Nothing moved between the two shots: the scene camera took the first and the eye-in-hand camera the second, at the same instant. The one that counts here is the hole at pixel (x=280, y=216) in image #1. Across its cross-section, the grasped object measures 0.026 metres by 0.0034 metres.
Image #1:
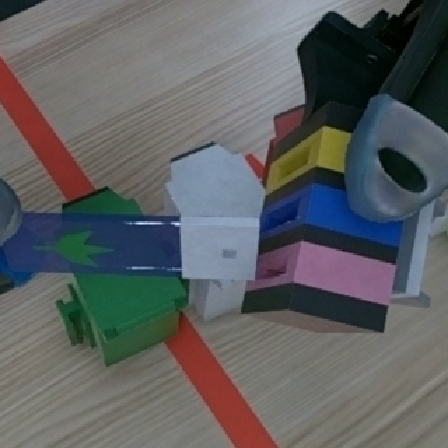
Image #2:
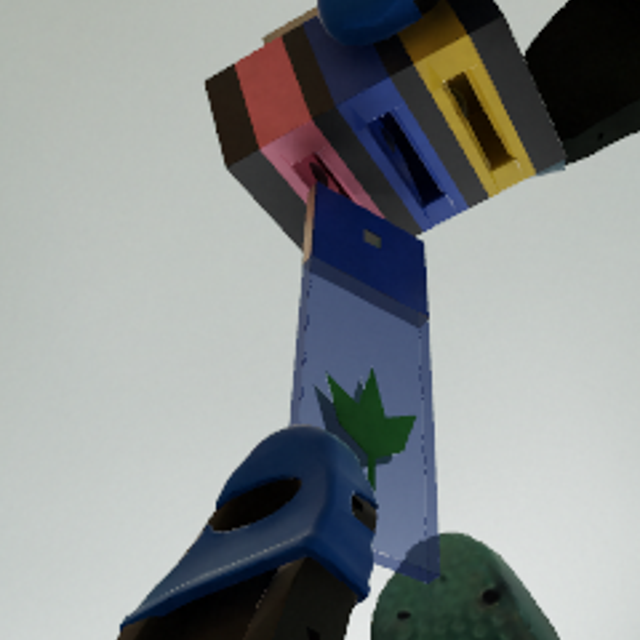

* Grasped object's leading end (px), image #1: [258, 250]
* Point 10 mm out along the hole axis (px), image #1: [248, 208]
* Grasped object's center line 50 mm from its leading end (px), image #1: [87, 245]
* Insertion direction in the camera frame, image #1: [0.96, 0.24, 0.12]
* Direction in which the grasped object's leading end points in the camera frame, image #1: [0.99, 0.03, -0.12]
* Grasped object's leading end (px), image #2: [367, 217]
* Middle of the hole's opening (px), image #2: [408, 161]
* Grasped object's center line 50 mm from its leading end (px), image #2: [365, 413]
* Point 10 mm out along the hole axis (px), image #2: [423, 197]
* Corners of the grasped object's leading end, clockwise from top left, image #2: [317, 180], [425, 241], [415, 252], [307, 192]
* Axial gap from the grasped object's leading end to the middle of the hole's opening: 5.5 mm
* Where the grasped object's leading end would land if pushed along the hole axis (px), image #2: [360, 197]
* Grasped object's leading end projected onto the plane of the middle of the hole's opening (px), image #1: [276, 254]

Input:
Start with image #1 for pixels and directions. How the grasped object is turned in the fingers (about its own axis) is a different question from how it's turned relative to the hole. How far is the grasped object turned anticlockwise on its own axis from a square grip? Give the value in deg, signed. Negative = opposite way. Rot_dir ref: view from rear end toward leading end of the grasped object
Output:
+14

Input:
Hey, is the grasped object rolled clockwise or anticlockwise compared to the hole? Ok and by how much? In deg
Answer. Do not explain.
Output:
Anticlockwise, 29°

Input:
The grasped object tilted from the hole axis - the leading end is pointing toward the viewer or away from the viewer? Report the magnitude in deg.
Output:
Toward, 13°

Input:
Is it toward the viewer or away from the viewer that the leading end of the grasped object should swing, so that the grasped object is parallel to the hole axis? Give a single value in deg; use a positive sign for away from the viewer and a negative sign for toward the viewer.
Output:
+13

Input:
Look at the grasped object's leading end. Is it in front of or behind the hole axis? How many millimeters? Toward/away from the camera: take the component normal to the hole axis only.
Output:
In front, 5.3 mm

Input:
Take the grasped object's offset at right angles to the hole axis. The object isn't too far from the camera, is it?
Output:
No, it isn't.

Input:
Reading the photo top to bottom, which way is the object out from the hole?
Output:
Toward the bottom

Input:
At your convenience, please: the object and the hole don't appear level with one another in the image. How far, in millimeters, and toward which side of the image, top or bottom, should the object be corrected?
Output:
Toward the top, 11.2 mm

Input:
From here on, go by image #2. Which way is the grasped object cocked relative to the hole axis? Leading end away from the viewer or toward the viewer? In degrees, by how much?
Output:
Away, 14°

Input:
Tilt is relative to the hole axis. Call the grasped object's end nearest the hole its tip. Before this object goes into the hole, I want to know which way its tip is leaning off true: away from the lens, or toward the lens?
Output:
Away from the lens

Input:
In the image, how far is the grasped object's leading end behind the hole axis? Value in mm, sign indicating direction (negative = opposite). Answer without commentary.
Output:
+4.6

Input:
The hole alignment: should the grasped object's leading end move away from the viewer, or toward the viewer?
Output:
Toward
